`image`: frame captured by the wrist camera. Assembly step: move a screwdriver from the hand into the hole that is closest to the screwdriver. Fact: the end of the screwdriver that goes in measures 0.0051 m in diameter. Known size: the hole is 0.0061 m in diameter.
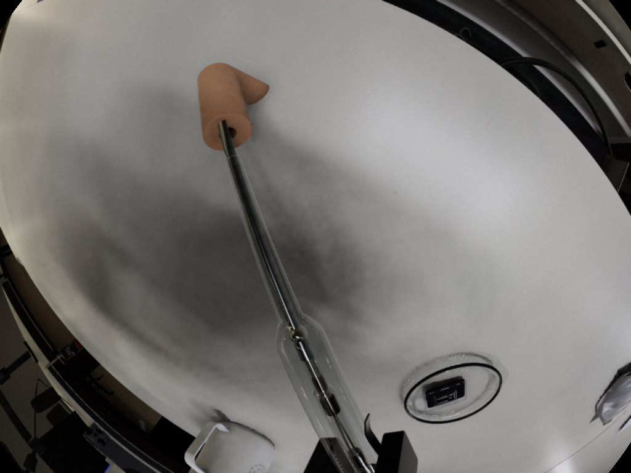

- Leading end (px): (221, 121)
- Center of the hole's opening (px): (227, 133)
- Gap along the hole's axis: 1.5 mm
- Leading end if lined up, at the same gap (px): (228, 137)
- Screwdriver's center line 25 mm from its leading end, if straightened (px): (235, 187)
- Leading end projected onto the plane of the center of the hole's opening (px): (220, 118)

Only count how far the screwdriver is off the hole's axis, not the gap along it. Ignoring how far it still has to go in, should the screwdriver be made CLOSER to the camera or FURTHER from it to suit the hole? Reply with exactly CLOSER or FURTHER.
FURTHER

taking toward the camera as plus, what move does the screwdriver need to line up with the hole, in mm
-7.5 mm

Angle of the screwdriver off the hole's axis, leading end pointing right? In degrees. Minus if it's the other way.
-4

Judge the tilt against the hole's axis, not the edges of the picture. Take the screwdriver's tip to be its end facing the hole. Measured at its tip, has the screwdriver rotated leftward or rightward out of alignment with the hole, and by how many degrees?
Leftward, 4°

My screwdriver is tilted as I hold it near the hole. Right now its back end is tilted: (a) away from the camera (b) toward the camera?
a

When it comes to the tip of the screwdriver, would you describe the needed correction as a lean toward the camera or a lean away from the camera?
Away
